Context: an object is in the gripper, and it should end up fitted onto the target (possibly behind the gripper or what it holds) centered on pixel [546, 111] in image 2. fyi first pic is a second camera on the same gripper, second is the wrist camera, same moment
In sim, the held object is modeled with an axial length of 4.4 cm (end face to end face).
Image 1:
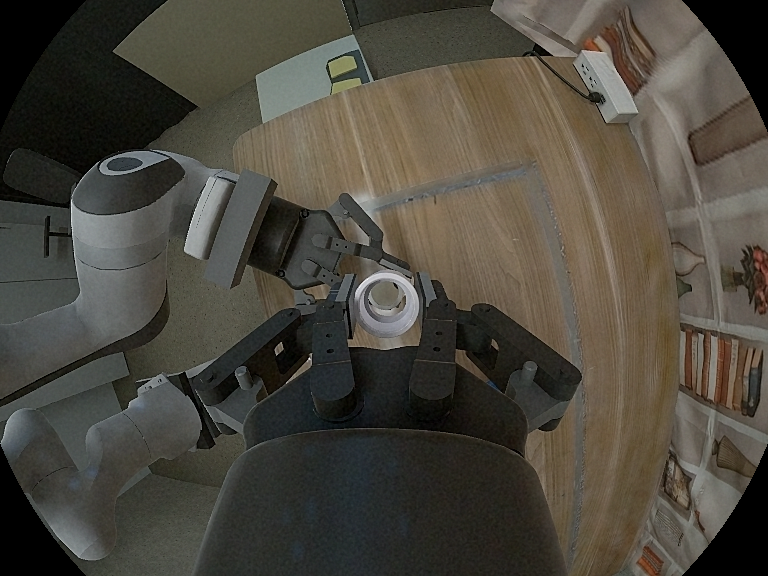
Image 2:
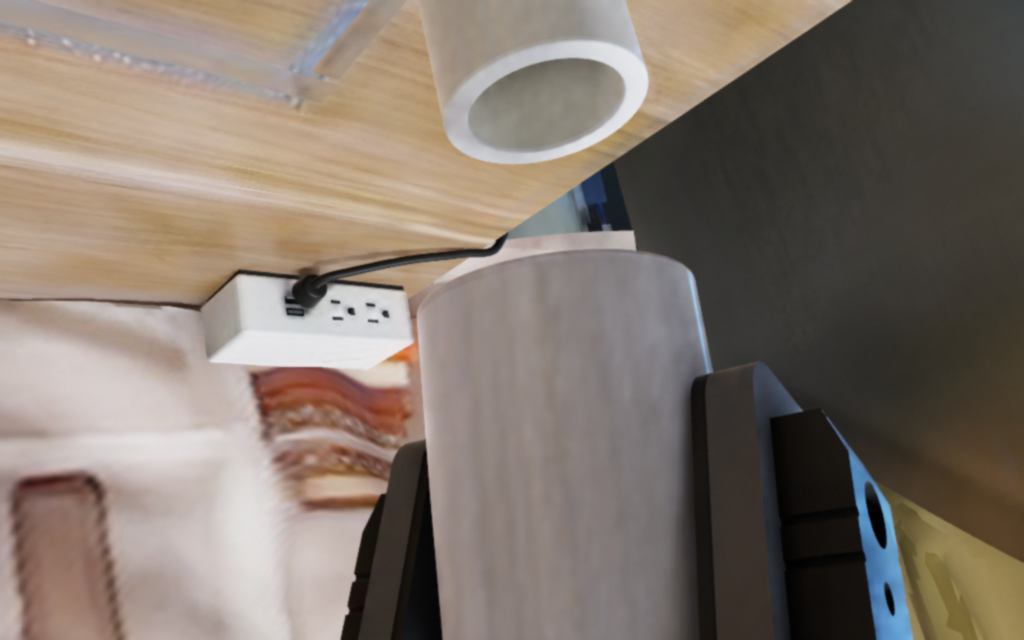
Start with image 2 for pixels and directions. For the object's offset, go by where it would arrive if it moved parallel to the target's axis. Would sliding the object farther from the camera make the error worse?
Yes
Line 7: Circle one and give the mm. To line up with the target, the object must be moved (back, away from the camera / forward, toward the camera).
Forward, toward the camera, 2 mm
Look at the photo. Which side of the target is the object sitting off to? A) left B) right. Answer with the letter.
A
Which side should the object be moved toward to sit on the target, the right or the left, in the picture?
right
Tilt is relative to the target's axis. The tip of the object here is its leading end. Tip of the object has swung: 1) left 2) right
2
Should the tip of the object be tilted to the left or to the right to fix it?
The tip should be tilted to the left.
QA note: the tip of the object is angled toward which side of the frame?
Right
